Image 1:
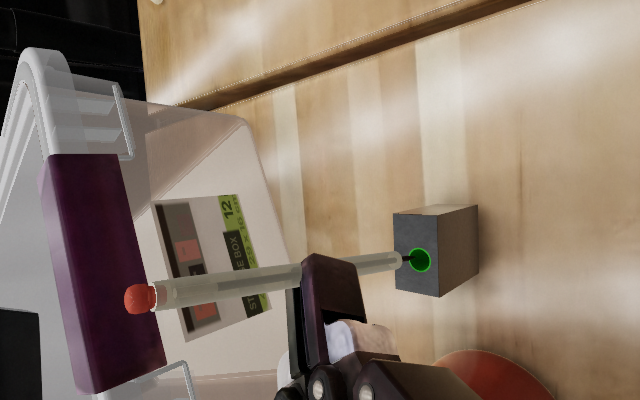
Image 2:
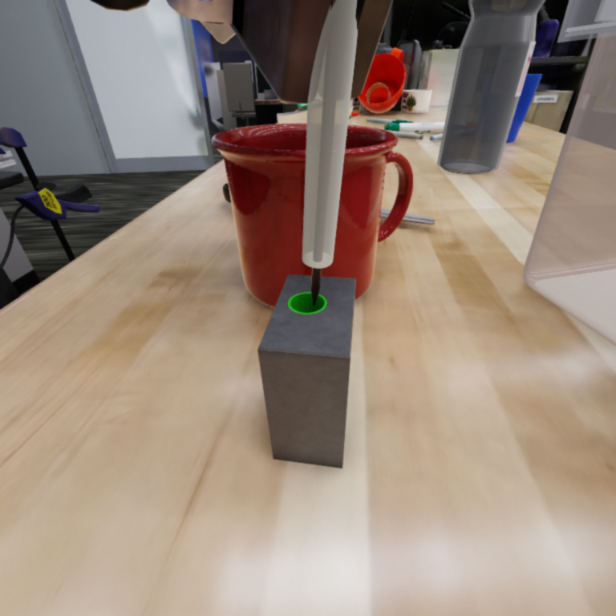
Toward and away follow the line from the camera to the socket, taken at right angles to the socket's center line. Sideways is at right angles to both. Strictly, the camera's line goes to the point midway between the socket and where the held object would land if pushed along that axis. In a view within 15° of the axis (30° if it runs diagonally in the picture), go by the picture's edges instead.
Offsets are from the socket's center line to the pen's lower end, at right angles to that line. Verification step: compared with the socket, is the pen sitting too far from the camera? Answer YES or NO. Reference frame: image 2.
NO

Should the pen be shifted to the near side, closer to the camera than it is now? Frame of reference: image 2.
No

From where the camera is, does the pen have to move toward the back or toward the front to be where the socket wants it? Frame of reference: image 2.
back

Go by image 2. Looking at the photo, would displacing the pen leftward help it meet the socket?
Yes

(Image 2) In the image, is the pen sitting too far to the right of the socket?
Yes

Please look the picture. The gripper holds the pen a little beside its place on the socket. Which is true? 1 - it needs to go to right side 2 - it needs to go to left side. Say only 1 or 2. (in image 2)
2

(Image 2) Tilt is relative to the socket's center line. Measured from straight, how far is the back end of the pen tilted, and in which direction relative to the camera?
7°, toward the camera

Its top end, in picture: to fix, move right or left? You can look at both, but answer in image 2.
left

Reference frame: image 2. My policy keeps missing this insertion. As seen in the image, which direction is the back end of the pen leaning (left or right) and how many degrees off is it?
Right, 4 degrees

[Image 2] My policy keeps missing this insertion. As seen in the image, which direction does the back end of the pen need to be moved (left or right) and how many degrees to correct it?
Left, 4 degrees
